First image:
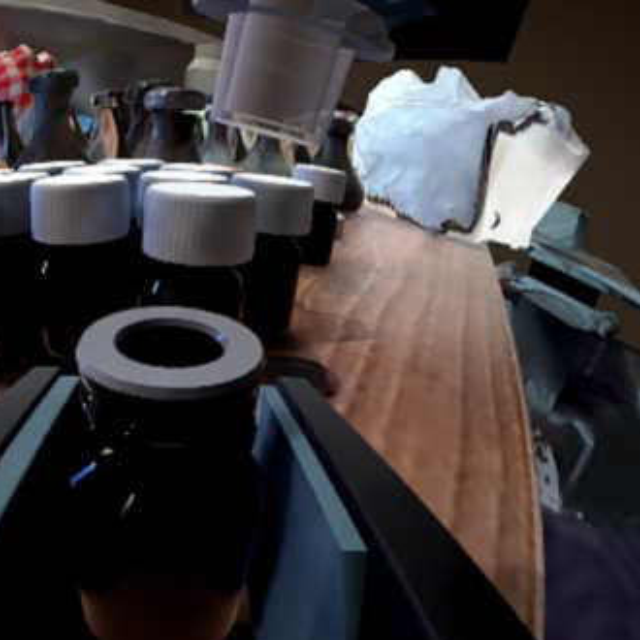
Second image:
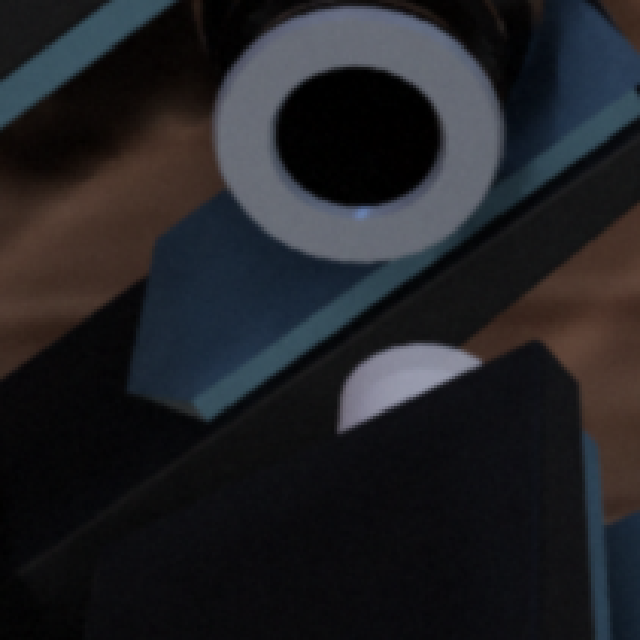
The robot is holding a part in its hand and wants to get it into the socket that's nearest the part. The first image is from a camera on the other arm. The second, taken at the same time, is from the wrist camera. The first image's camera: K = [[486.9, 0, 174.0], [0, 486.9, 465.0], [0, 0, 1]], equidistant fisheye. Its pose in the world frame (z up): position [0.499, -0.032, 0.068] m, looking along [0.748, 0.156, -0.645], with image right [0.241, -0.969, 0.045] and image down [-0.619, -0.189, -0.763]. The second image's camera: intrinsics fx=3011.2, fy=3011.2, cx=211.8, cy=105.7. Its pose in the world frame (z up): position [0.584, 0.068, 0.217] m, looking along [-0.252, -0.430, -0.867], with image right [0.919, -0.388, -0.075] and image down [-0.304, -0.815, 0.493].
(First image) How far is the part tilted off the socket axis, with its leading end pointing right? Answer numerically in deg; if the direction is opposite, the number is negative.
-8
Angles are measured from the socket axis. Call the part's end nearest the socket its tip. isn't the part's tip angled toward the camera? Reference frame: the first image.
no
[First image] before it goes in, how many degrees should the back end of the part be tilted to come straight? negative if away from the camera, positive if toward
-4°
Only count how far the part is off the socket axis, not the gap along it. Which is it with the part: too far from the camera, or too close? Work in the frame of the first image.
Too far from the camera, 1.2 mm.
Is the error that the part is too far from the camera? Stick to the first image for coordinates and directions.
Yes
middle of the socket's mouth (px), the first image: [171, 340]
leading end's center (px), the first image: [266, 132]
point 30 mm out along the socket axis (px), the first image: [187, 29]
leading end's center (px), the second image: [423, 403]
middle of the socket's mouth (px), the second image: [357, 143]
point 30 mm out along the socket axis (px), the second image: [339, 410]
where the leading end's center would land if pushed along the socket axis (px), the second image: [427, 218]
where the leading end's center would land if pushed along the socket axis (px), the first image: [242, 342]
